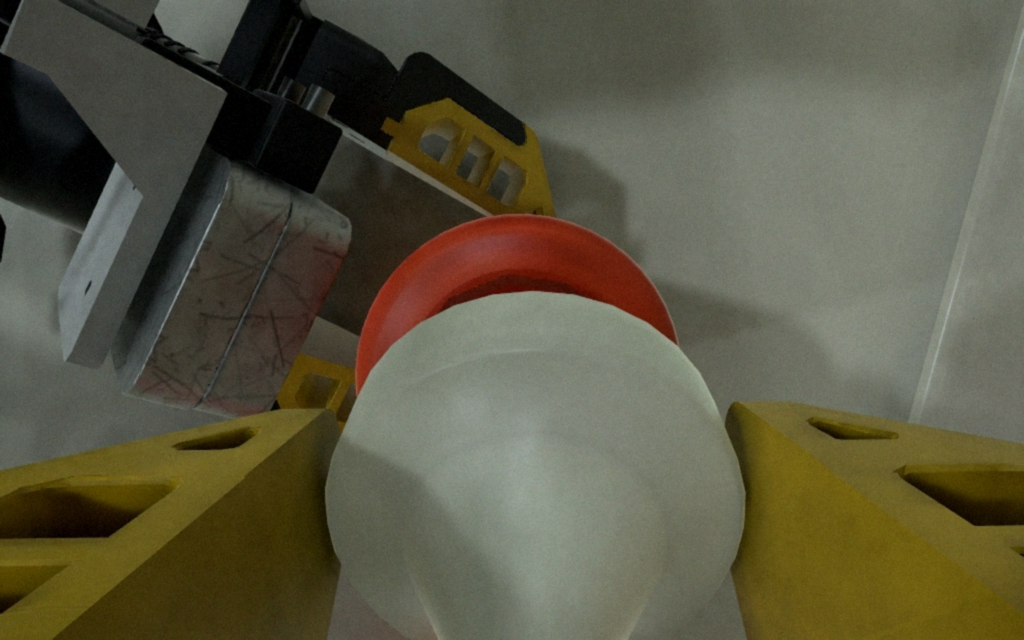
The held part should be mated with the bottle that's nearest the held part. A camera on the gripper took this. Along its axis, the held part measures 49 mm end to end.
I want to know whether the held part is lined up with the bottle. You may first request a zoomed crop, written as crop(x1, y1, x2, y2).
crop(240, 40, 840, 640)
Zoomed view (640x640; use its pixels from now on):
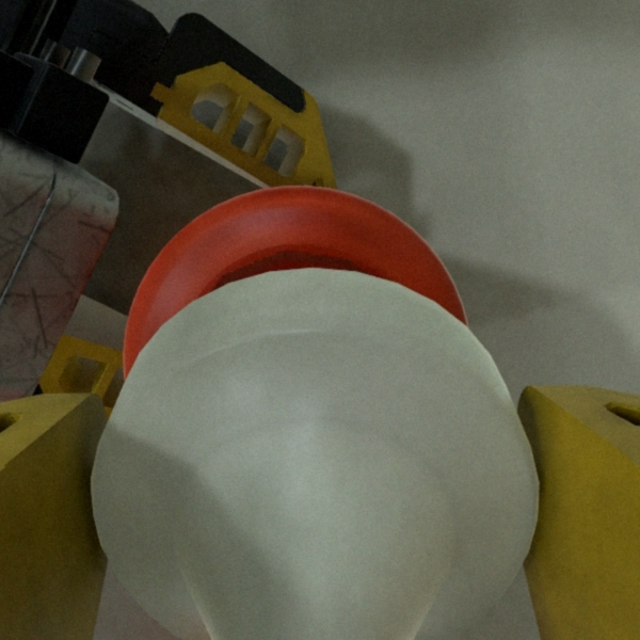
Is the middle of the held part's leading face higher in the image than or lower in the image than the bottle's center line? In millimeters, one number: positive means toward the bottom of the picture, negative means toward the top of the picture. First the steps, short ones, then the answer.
Leading end at [313, 443], bottle at [300, 377]
Gap along the axis ≈ 27.0 mm
Pushed straight on, it lands at [303, 390]
Its miss has a component of 13.5 px toward the bottom of the picture
Scale that way ≈ 7.19 px/mm
Offset = 13.5 / 7.19 = 1.9 mm
So: 1.9
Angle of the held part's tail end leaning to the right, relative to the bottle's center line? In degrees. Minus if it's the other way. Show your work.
Leading end at [313, 443]
20 mm back along its center line: [311, 591]
If it were straight, that would be at [327, 513]
The difference has a component of 14.4 px to the left
At about 12.69 px/mm, that's 14.4 / 12.69 = 1.1 mm
Its tail end leans asin(1.1 / 20) = 3° that way, so its leading end points to the right
So: -3
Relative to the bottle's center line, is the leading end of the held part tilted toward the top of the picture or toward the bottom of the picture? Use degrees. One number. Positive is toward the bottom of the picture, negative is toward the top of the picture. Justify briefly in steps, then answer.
Leading end at [313, 443]
20 mm back along its center line: [311, 591]
If it were straight, that would be at [327, 513]
The difference has a component of 84.5 px toward the bottom of the picture
At about 12.3 px/mm, that's 84.5 / 12.3 = 6.9 mm
Its tail end leans asin(6.9 / 20) = 20° that way, so its leading end points toward the top of the picture
So: -20
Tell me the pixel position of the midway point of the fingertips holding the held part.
[311, 440]
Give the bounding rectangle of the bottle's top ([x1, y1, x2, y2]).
[175, 252, 423, 498]
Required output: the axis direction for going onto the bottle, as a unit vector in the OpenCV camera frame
[-0.02, -0.09, 1.00]
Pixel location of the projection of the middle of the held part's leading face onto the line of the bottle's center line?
[309, 425]
